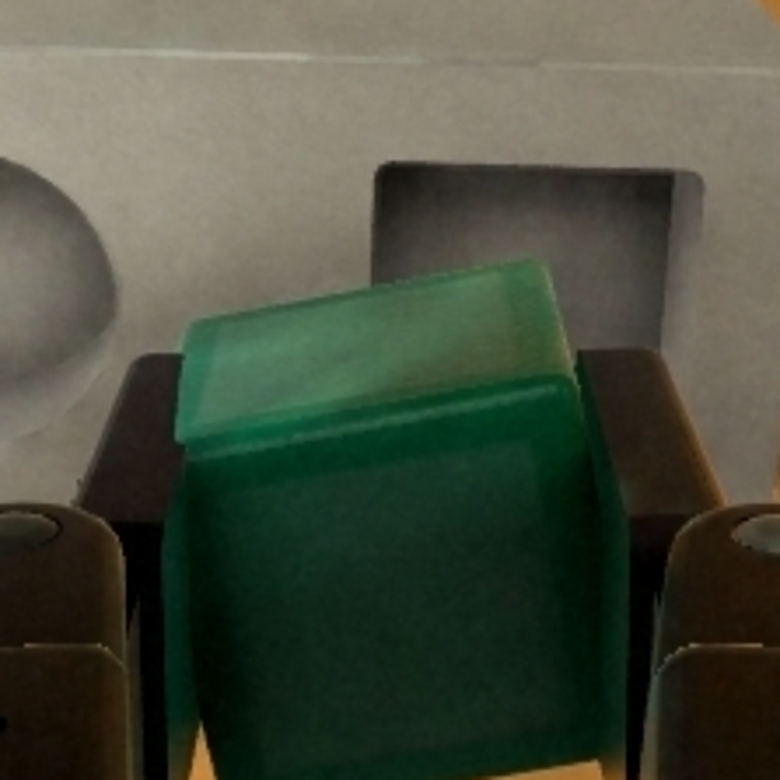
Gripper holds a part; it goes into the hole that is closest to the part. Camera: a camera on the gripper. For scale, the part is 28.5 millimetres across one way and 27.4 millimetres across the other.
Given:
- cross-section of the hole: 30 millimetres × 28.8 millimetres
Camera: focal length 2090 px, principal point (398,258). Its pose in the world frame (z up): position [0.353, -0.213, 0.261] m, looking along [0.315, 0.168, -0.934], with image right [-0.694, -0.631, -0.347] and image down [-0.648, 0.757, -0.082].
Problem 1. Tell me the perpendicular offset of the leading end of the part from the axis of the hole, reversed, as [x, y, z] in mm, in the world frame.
[-9.1, -8.3, -4.8]
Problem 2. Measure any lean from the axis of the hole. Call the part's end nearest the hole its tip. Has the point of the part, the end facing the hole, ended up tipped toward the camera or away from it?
Away from it
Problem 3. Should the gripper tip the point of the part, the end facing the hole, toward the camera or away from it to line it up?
Toward the camera
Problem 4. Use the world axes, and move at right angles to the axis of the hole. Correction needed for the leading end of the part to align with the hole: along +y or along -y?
-y
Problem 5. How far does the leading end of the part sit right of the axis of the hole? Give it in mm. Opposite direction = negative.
-13
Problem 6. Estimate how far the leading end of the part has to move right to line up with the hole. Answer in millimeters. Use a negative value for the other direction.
13
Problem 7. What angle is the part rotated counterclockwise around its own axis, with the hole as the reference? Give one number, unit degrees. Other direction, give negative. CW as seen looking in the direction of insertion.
13
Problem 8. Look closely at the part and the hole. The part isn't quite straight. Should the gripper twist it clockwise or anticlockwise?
clockwise
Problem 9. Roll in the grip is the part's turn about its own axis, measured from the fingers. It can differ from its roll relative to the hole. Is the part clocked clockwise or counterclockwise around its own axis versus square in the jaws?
counterclockwise
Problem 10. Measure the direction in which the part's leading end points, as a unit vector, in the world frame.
[0.48, -0.04, -0.88]
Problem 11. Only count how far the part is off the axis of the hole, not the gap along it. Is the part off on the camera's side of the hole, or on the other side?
the camera's side
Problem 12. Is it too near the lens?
Yes
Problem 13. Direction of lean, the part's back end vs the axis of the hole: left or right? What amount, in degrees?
1° left
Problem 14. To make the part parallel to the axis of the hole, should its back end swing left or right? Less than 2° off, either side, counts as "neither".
neither
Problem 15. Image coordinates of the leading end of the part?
(395,449)
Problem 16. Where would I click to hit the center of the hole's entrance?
(531,315)
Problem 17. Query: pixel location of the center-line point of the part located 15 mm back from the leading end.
(394,524)
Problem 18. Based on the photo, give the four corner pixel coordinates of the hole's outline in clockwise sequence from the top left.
(374,160), (706,170), (681,463), (364,455)
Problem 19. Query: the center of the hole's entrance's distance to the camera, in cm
19.3 cm
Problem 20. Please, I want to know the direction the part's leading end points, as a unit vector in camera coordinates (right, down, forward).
[0.00, -0.27, 0.96]
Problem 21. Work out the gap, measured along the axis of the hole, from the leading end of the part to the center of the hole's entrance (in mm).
30
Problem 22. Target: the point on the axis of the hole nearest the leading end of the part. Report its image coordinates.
(563,449)
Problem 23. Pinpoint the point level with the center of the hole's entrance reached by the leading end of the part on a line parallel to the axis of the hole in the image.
(388,315)
